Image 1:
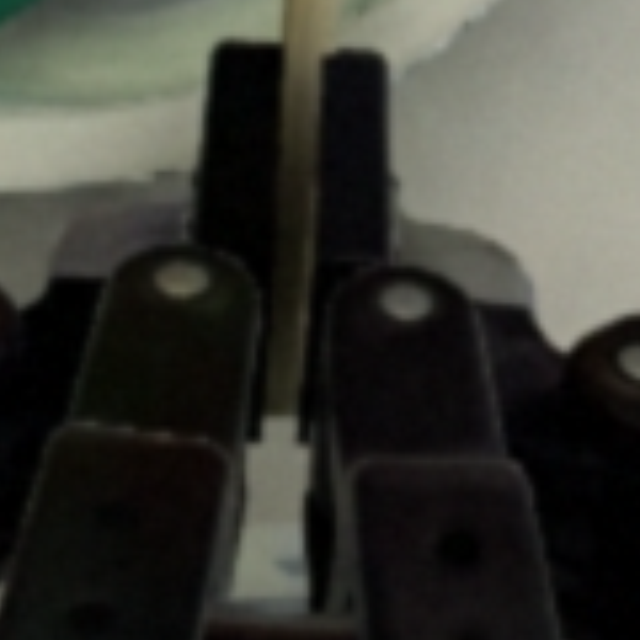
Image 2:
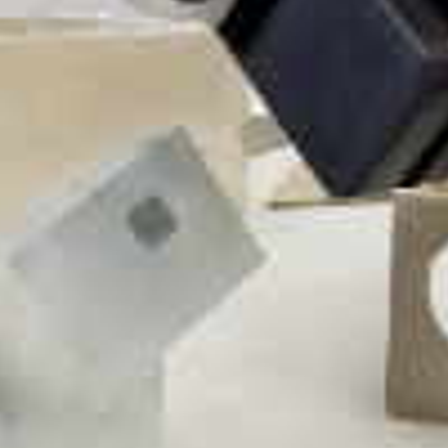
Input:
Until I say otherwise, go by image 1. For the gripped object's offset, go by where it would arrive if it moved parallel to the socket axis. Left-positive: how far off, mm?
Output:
4.6 mm
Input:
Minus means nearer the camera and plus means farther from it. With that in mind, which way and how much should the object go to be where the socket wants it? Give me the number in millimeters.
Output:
+6.8 mm
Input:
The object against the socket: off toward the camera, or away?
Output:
toward the camera
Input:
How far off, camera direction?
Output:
6.8 mm too close to the camera.
